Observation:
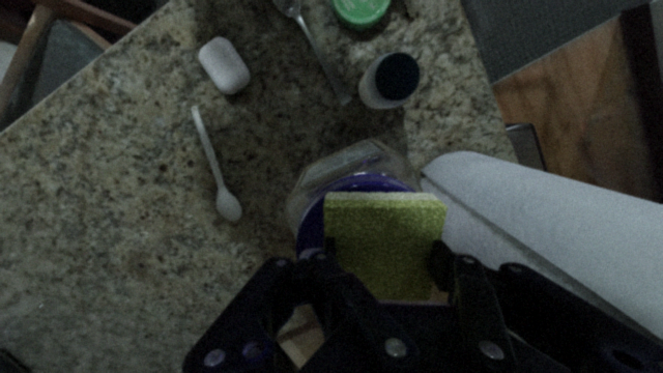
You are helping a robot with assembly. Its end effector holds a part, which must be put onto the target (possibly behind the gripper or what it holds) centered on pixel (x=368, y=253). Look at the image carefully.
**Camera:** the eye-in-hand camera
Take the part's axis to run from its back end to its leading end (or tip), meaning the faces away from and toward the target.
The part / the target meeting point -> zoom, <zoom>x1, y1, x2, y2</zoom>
<zoom>220, 123, 470, 373</zoom>
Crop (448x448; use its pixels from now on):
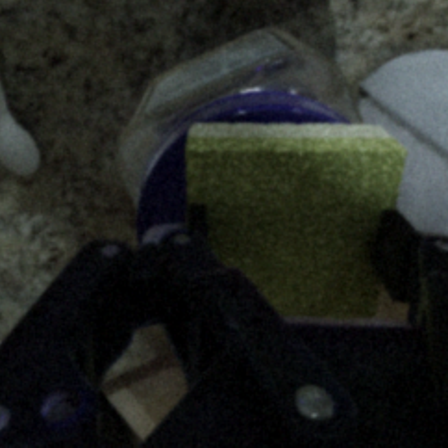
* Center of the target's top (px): (266, 233)
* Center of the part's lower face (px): (274, 251)
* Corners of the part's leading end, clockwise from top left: (187, 121), (383, 123), (342, 353), (190, 350)
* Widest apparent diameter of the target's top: 261 px
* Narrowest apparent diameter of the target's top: 228 px
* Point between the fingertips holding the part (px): (278, 204)
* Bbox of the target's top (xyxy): [137, 108, 397, 338]
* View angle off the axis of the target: 33°
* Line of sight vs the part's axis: 41°
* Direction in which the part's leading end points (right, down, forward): [0.02, -0.39, 0.92]
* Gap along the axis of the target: 12.8 mm
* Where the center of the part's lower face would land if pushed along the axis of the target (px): (269, 234)
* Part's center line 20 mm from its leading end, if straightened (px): (282, 284)

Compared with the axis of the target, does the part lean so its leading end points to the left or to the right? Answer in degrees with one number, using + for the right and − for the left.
+2

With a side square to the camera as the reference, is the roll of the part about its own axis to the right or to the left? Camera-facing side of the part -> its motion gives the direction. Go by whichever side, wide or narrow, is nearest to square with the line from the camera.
Right

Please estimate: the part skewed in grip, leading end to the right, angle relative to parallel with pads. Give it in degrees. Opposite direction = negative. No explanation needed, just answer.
+1

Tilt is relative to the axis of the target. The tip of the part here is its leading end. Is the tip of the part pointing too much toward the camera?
Yes

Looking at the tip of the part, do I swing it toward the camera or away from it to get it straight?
Away
